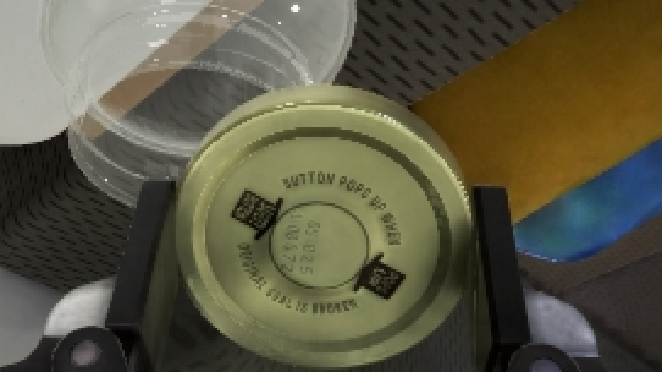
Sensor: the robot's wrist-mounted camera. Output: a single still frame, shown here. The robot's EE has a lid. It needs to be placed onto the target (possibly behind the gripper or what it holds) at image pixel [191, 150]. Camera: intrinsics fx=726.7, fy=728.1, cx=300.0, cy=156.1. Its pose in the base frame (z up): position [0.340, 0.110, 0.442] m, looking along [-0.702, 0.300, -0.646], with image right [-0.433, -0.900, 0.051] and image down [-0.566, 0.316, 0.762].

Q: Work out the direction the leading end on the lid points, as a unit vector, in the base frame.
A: [-0.45, 0.07, -0.89]
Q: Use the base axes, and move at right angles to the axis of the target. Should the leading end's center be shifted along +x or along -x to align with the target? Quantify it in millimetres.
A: +x, 13.7 mm
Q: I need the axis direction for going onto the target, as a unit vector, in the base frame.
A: [0.00, 0.00, -1.00]
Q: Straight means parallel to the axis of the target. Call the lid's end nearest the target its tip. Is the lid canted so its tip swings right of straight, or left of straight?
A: Right
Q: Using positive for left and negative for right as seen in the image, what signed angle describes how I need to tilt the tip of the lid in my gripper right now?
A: 8°
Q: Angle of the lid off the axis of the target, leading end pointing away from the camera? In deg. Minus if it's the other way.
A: 26
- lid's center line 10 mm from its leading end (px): [320, 245]
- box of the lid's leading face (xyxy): [179, 84, 471, 341]
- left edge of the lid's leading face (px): [179, 215]
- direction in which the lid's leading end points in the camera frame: [0.08, -0.40, 0.91]
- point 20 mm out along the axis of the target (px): [187, 216]
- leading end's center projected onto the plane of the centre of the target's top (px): [316, 146]
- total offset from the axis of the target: 30.6 mm
